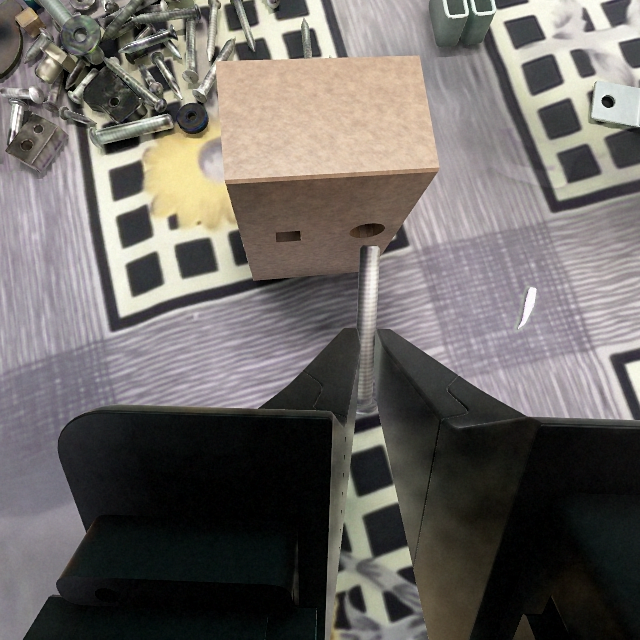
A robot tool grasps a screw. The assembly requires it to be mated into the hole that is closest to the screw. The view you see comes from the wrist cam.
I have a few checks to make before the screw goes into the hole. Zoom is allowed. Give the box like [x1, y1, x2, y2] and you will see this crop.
[290, 180, 460, 350]
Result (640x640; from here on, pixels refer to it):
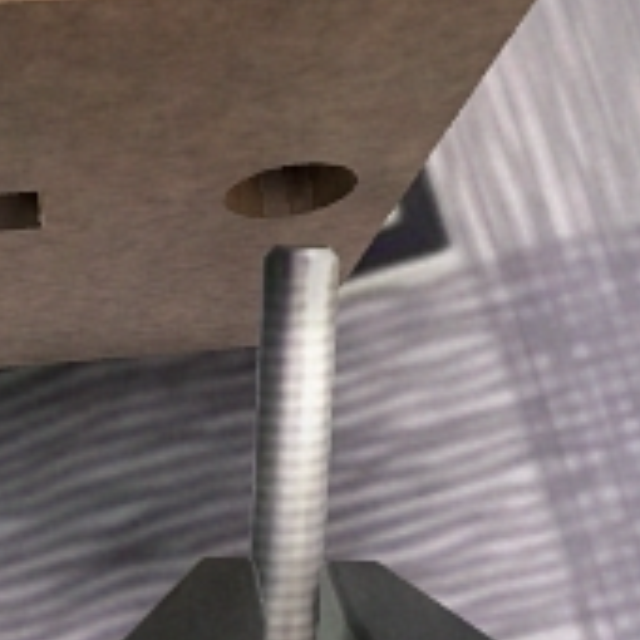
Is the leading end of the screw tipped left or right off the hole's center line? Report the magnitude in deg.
10.8° right
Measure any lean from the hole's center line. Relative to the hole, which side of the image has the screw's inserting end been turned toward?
Right
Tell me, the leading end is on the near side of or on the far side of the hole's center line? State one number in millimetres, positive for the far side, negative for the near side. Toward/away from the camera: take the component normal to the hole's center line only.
0.1
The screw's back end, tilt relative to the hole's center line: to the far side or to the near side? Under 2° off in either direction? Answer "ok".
far side
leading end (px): (301, 246)
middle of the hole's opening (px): (290, 191)
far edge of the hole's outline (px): (293, 215)
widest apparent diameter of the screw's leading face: 78 px
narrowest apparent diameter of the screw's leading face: 5 px
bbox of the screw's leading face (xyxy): [262, 244, 340, 249]
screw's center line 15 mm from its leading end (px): (291, 452)
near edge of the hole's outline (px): (286, 165)
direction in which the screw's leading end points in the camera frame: [0.02, -0.97, -0.24]
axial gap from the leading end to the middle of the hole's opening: 4.2 mm
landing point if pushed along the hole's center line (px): (293, 191)
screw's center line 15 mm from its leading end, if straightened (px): (330, 450)
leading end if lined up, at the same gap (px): (298, 246)
